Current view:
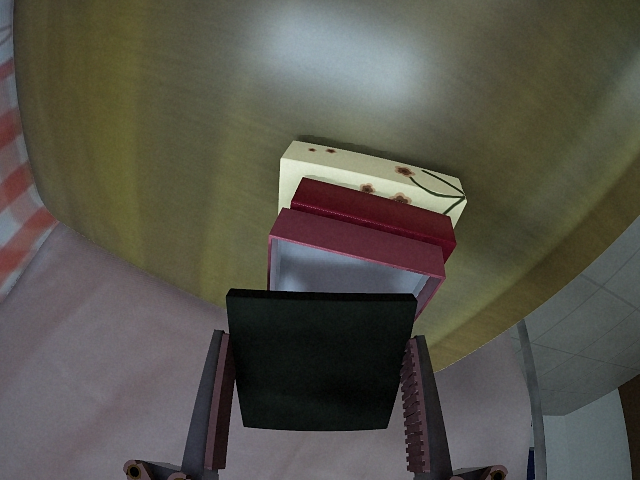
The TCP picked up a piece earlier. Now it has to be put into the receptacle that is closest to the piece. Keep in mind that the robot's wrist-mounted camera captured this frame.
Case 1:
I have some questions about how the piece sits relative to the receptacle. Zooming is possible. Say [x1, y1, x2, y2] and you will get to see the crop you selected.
[200, 110, 570, 480]
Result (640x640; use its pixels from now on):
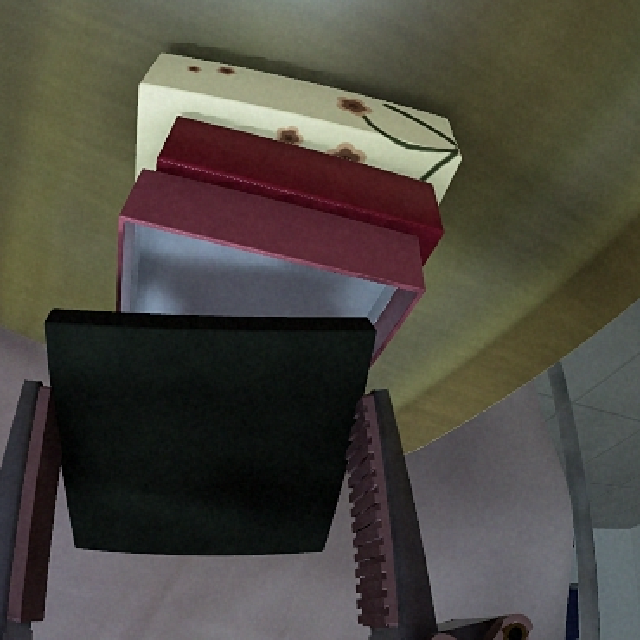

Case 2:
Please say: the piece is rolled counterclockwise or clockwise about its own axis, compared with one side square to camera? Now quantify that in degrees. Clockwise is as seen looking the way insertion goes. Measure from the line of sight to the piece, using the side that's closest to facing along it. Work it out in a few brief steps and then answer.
Across its leading end, its midline runs from (64, 437) to (342, 442)
Square to the camera, that would run from (66, 444) to (343, 436)
So it's rolled about 4° clockwise
Final answer: 4 degrees clockwise

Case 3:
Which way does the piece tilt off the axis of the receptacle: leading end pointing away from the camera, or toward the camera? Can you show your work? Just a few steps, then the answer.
If it were straight, the piece would be seen about 67° from end-on
It's seen about 40° from end-on
Its rear end leans 67 - 40 = 27° toward the camera, so its leading end points away from the camera
Final answer: Away

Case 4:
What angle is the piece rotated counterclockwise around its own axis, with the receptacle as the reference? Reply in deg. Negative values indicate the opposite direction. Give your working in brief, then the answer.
Across its leading end, its midline runs from (64, 437) to (342, 442)
Matched to the receptacle, that would run from (64, 421) to (337, 458)
So it's rolled about 9° counterclockwise
Final answer: 9

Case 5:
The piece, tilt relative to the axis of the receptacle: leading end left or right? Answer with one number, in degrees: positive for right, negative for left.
-9

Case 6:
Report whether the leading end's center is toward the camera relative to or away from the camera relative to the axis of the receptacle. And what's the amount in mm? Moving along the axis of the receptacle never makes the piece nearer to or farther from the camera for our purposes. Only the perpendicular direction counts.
0.4 mm away
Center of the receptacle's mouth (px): (243, 346)
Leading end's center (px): (205, 445)
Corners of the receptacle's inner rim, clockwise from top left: (123, 219), (420, 292), (321, 426), (117, 378)
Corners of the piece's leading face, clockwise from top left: (51, 306), (368, 315), (319, 534), (78, 531)
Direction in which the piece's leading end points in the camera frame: [-0.02, -0.27, 0.96]
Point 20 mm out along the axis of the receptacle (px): (232, 402)

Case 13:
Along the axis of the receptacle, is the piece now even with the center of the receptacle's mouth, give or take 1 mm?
No
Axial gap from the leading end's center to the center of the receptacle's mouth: 34.7 mm
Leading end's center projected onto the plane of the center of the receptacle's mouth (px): (226, 344)
